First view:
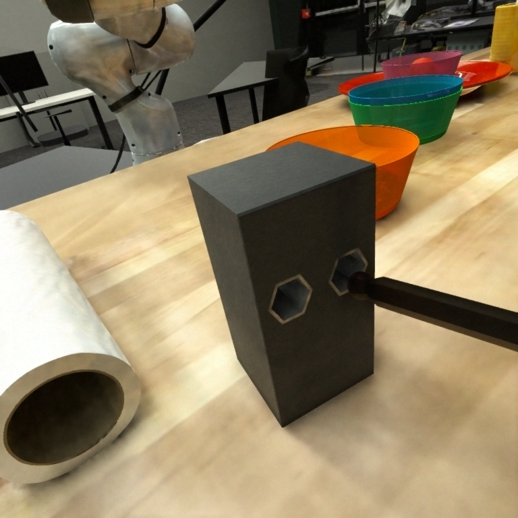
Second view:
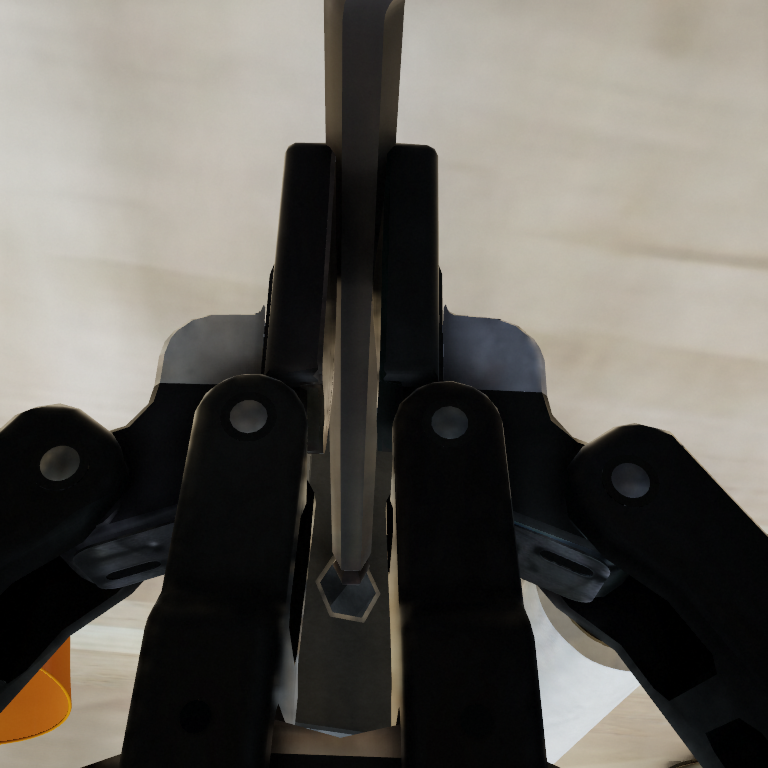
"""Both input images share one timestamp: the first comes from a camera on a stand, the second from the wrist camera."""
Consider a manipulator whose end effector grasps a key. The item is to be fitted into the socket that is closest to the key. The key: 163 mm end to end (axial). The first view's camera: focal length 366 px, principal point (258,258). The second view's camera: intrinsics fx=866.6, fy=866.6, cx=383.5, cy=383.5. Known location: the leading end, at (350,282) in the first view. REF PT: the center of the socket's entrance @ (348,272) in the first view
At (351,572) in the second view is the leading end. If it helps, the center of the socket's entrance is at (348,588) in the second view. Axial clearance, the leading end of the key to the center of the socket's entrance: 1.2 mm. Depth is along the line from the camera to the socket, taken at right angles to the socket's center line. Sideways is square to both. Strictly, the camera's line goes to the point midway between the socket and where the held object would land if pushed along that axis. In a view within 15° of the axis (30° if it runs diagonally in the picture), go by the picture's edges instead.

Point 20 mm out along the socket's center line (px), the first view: (392,301)
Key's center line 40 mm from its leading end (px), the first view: (480,322)
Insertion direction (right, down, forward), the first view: [-0.46, -0.41, 0.79]
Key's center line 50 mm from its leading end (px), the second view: (355,463)
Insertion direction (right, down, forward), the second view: [-0.38, 0.60, 0.70]
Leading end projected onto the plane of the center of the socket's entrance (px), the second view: (349,575)
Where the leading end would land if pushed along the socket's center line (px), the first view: (348,281)
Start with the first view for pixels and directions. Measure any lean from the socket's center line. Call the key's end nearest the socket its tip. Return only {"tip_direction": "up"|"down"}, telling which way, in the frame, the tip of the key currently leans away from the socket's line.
{"tip_direction": "down"}
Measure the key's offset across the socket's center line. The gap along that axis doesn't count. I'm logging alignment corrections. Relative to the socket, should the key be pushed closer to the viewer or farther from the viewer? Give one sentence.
It should be pushed closer to the viewer.
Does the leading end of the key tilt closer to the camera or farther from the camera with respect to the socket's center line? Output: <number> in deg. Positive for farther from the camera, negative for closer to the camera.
-11
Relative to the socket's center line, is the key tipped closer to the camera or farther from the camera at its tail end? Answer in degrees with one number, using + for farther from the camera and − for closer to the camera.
11
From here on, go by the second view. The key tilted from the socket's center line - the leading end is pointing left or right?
Right
